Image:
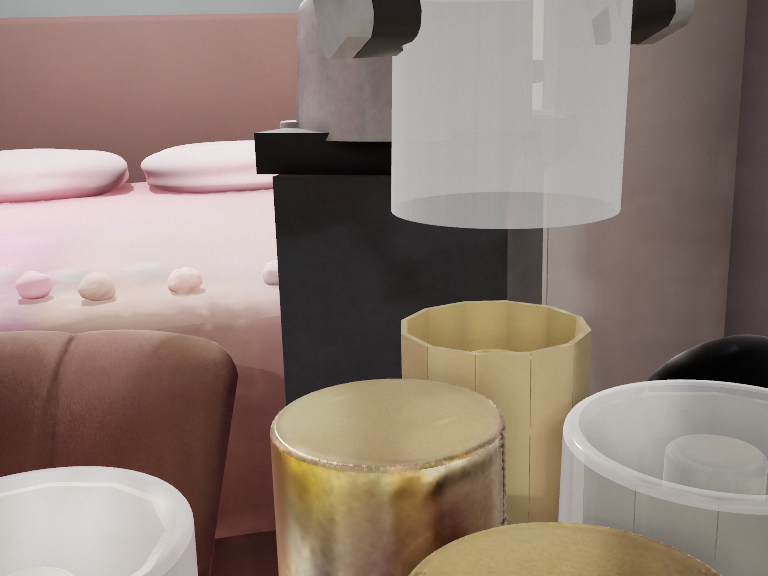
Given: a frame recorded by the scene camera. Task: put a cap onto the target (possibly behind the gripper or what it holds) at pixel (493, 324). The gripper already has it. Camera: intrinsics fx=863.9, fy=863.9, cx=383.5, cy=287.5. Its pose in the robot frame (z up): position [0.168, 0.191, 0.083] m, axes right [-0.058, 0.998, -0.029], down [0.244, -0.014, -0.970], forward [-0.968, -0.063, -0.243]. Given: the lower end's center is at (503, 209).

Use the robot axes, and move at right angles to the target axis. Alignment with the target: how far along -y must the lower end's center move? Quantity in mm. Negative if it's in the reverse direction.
2.0

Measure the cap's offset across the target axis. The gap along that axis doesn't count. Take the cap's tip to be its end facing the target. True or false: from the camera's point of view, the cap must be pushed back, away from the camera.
True

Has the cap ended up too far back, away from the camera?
No

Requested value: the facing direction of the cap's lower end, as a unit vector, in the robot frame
[-0.01, -0.01, -1.00]

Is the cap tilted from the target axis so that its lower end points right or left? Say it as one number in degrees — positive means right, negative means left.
-1

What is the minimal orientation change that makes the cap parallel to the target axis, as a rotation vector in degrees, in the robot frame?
[1, 0, 0]

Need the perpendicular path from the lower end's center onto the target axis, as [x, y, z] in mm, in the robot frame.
[-2.4, -2.0, 0.0]
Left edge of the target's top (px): (399, 323)
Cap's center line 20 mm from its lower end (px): (505, 115)
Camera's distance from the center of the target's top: 19.8 cm
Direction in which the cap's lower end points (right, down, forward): [0.02, 0.97, 0.25]

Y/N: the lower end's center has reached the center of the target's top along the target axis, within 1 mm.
No
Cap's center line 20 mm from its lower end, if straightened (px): (504, 115)
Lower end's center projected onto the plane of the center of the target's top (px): (503, 327)
